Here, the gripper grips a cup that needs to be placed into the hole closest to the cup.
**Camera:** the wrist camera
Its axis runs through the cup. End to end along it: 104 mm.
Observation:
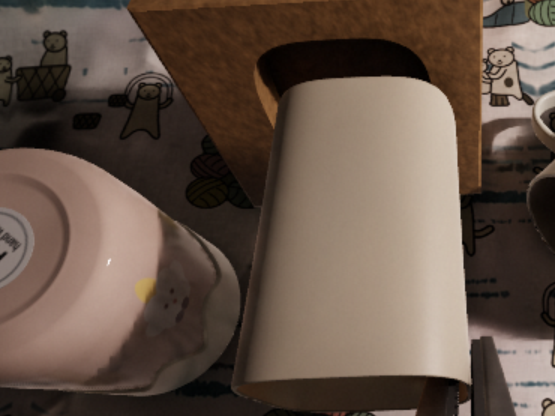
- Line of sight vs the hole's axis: 41.8°
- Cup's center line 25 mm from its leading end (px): (372,189)
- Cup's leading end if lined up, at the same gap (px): (351,135)
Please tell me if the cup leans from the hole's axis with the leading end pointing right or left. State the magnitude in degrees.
0.9° left
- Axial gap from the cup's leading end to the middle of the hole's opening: 11 mm
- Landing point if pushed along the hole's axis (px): (375,117)
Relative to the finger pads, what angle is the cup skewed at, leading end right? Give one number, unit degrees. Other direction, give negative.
-2.8
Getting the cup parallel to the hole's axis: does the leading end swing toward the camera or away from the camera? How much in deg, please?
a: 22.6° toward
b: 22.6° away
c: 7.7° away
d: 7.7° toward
c
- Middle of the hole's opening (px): (352,116)
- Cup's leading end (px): (374,136)
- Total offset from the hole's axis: 9 mm
